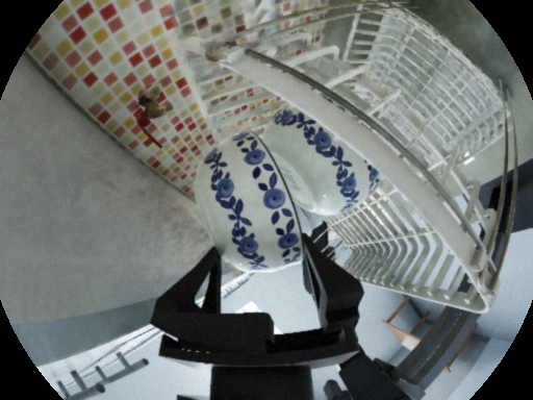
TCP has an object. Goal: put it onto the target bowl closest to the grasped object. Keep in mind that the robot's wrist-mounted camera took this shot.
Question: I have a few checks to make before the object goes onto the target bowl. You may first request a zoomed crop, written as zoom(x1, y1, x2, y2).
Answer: zoom(150, 110, 350, 310)
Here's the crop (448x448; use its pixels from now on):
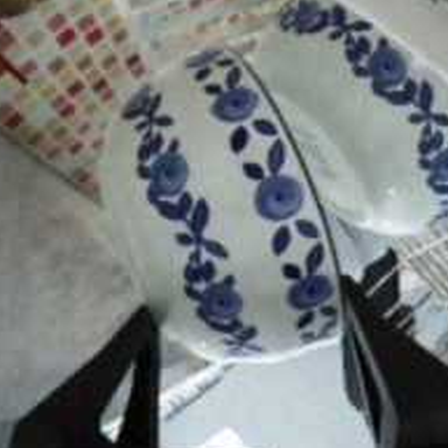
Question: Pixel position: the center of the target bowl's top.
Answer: x=309, y=160
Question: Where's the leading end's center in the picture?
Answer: x=267, y=195
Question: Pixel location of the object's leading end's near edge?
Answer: x=308, y=167
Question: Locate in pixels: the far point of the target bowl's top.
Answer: x=293, y=173
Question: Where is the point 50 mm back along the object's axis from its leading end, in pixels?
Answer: x=171, y=235
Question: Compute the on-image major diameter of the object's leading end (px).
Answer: 324 px
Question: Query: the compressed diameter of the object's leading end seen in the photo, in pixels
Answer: 72 px
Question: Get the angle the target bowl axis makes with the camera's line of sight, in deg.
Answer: 74°
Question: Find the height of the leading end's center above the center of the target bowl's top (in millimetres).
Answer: 28.1 mm
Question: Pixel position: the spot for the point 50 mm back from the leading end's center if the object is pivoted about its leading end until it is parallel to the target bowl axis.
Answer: x=187, y=261
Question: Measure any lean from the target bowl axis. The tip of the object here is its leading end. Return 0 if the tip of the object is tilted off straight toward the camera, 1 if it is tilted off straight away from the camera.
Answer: 1
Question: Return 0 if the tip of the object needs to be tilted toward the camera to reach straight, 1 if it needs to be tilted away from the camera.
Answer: 0
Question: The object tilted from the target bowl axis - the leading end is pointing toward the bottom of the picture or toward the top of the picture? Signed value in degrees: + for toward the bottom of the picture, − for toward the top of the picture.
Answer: 17
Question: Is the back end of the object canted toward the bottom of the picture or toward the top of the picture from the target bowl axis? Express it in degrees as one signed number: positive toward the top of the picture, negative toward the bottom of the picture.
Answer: 17
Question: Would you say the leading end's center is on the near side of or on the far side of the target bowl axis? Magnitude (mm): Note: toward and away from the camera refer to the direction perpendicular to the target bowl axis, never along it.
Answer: Unclear from this view: somewhere between 11.0 mm to the near side and 7.0 mm to the far side. A closer look or another angle would help.
